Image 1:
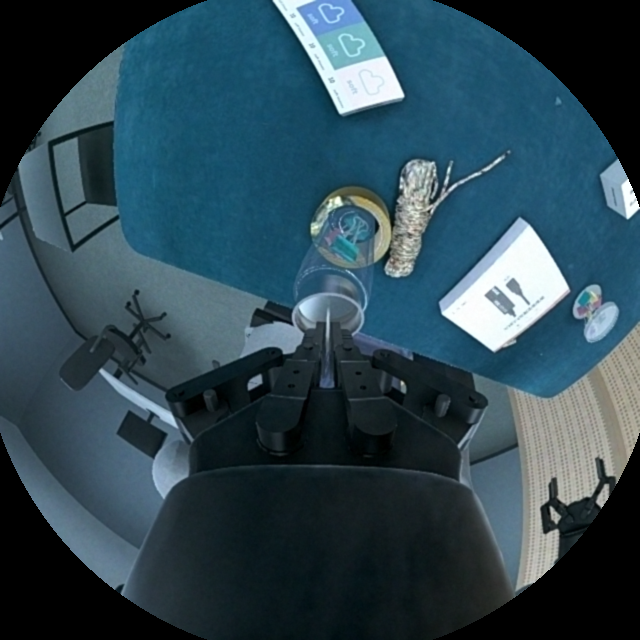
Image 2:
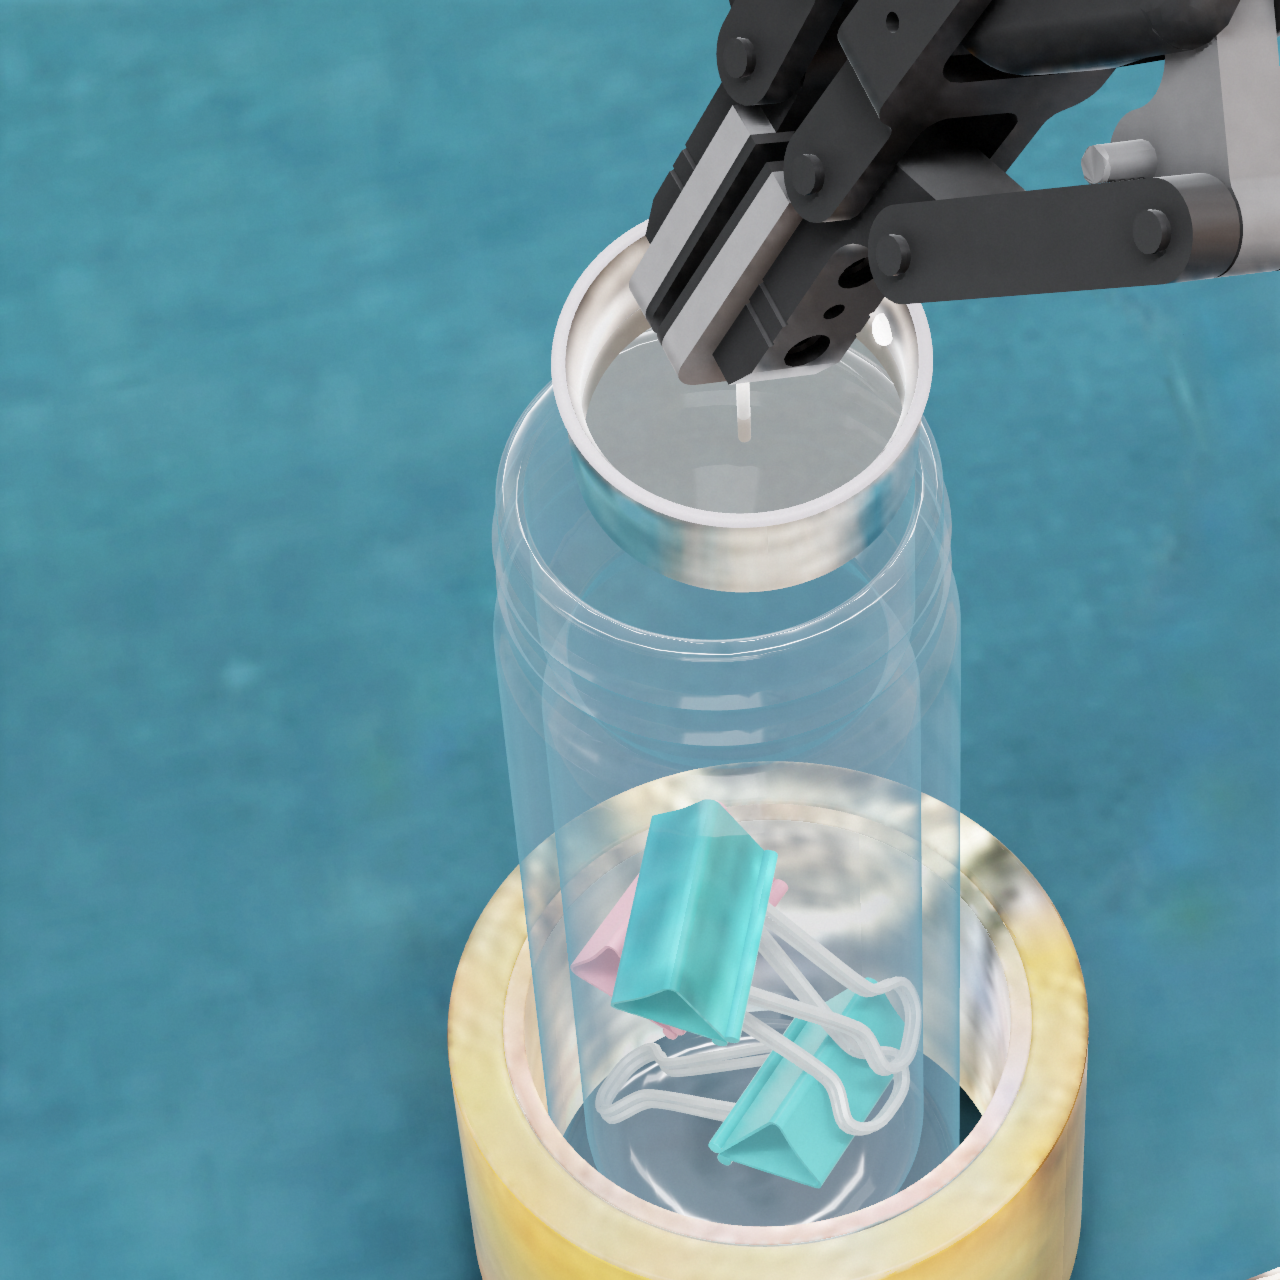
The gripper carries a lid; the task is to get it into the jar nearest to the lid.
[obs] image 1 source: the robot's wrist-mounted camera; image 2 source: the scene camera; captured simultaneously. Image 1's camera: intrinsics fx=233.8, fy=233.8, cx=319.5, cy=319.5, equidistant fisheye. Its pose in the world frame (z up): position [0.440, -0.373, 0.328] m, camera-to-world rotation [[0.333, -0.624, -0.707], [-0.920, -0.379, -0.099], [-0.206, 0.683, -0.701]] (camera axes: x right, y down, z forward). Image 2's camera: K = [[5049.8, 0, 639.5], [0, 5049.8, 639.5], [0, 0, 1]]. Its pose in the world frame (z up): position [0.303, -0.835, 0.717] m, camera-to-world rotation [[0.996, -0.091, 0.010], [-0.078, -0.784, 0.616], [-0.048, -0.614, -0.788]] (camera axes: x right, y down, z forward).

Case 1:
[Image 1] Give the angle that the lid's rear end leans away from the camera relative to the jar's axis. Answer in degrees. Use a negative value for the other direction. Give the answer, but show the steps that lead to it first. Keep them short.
If it were straight, the lid would be seen about 40° from end-on
It's seen about 43° from end-on
Its rear end leans 43 - 40 = 3° further from the camera, so its leading end points nearer to the camera
Answer: 3
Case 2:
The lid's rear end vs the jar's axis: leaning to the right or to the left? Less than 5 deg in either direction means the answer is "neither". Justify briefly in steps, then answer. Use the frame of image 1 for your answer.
Leading end at (328, 299)
30 mm back along its center line: (327, 329)
If it were straight, that would be at (320, 327)
The difference has a component of 8.0 px to the right
At about 1.49 px/mm, that's 8.0 / 1.49 = 5.4 mm
Its rear end leans asin(5.4 / 30) = 10° that way, so its leading end points to the left
Answer: Right
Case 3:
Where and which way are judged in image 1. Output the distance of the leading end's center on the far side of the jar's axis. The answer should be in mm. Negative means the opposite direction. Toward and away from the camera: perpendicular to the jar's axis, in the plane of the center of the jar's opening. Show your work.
Image 1: leading end at (328, 299), jar at (330, 298)
Image 2: leading end at (744, 439), jar at (718, 481)
Let g be the gap along the axis, d the offset away from image 1's camera, and s the offset to the right in image 1
s ≈ -1.1 mm
In image 1 it looks 0.8 mm out along the axis: 0.64 g + 0.77 d = 0.8
In image 2 it looks 3.9 mm across the axis (right is positive): -0.98 d + 0.2 s = 3.9
Solving: g = 6.3 mm, d = -4.2 mm
Answer: -4.2
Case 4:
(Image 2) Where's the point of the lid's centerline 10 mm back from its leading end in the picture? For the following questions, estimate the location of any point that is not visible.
(743, 402)
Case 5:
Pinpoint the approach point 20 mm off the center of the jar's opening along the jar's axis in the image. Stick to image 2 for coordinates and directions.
(713, 385)
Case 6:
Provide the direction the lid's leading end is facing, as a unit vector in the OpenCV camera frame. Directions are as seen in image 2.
[0.04, 0.46, 0.89]
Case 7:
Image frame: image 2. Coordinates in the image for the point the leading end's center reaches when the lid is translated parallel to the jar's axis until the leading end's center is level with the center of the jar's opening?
(746, 468)
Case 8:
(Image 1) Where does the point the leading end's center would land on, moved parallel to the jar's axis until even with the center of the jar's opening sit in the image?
(329, 294)
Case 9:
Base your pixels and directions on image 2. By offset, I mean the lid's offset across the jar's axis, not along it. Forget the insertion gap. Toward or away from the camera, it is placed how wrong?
Too far away from the camera
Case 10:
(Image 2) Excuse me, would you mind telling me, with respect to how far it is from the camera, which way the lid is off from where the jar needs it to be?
Too far from the camera
